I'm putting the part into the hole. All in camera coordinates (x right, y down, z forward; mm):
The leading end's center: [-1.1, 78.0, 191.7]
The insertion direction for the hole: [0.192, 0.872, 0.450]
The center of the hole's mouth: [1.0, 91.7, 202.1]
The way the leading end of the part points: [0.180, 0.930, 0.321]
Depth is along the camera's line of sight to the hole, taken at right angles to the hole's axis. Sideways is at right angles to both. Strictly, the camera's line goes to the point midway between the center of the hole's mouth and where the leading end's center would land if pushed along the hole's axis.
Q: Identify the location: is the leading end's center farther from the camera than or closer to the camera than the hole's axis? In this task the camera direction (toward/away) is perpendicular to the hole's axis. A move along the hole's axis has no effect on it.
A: Closer
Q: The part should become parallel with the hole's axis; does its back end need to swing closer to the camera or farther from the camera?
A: Closer
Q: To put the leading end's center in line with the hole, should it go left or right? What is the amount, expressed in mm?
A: Left, 0.5 mm
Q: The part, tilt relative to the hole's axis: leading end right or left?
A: Left
